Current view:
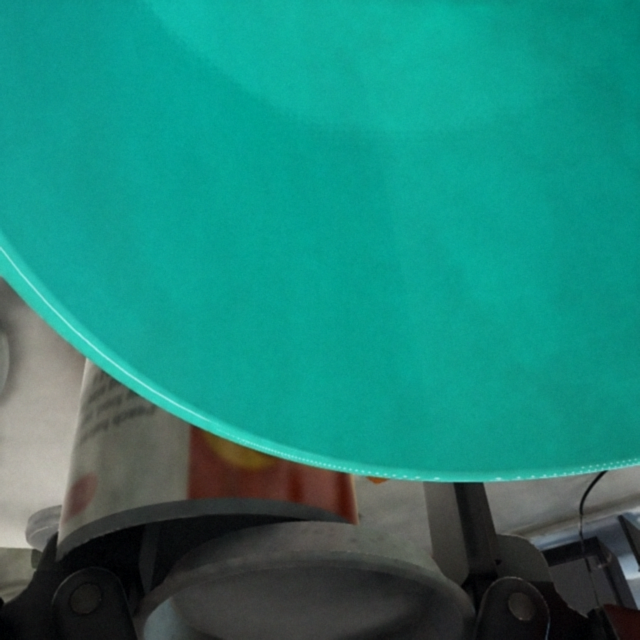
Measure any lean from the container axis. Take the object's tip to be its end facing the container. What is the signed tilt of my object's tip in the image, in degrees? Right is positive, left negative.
4.4°

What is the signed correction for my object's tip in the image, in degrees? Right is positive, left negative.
-4.4°

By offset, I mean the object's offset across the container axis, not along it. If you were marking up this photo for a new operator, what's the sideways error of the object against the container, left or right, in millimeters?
Right, 18.4 mm

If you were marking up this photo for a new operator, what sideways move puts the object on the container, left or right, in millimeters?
Left, 18.4 mm

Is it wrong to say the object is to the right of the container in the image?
No

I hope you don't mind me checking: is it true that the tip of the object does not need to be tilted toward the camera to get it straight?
No
